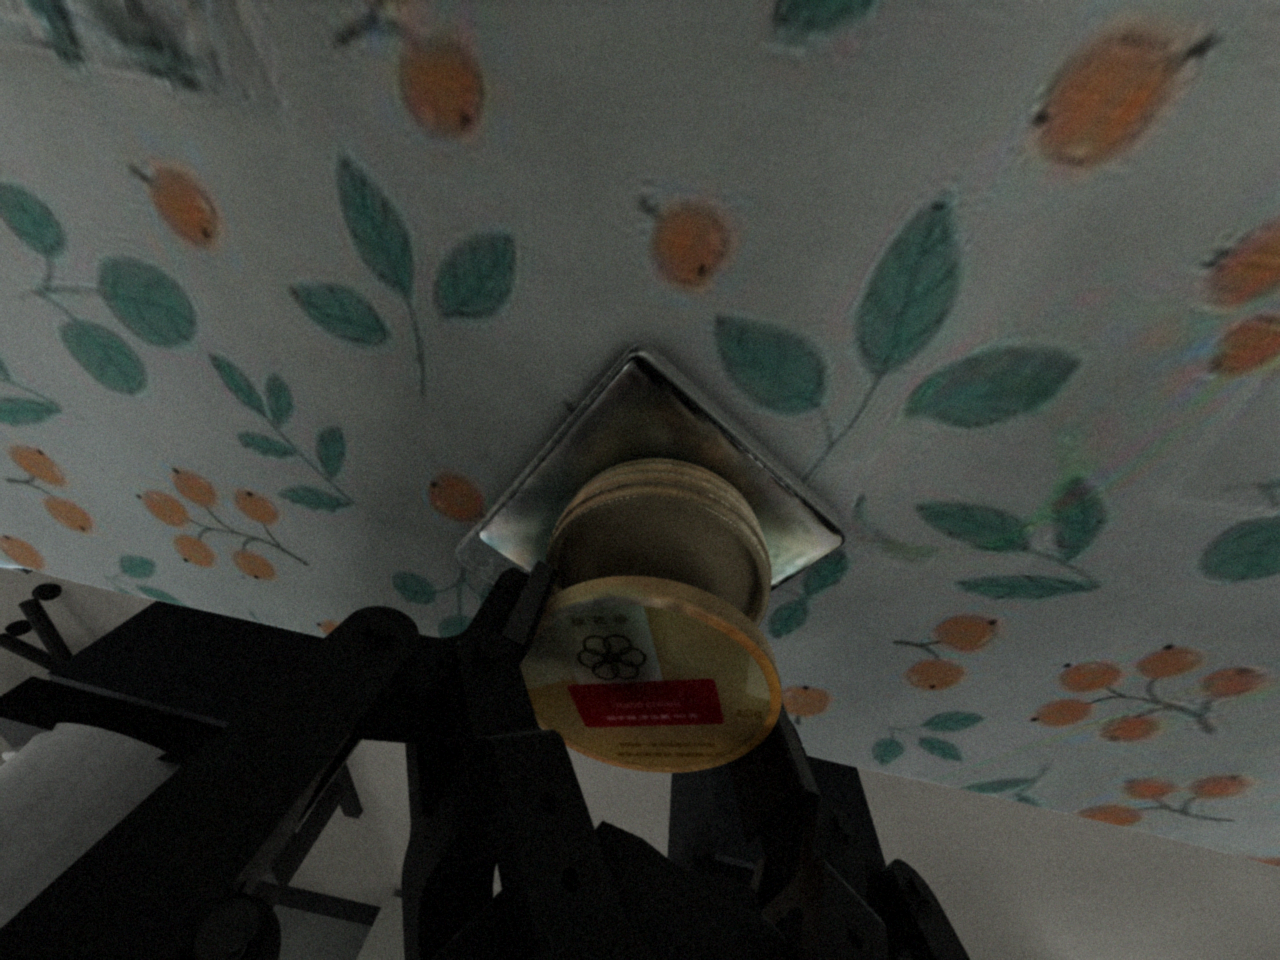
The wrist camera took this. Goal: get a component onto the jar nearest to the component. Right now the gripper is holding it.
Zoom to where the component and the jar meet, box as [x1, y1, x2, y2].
[460, 330, 930, 800]
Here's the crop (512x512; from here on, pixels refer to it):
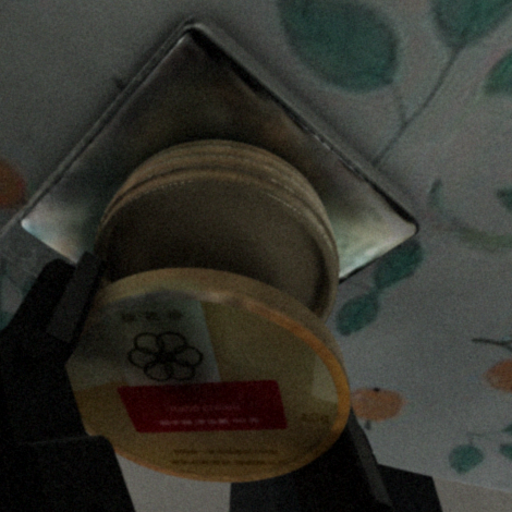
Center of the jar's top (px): (211, 285)
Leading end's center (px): (201, 375)
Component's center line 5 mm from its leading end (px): (199, 392)
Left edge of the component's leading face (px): (65, 353)
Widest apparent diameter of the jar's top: 248 px
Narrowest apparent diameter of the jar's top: 185 px
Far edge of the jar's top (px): (201, 366)
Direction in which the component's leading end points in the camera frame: [0.12, -0.47, 0.87]
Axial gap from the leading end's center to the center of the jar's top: 20.6 mm
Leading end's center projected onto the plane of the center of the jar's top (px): (208, 316)
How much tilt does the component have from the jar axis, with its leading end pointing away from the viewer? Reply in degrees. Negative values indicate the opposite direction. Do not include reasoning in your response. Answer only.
1
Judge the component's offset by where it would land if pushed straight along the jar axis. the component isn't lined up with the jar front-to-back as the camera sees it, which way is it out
back, away from the camera
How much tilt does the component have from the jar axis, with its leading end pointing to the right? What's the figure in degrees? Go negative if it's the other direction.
0
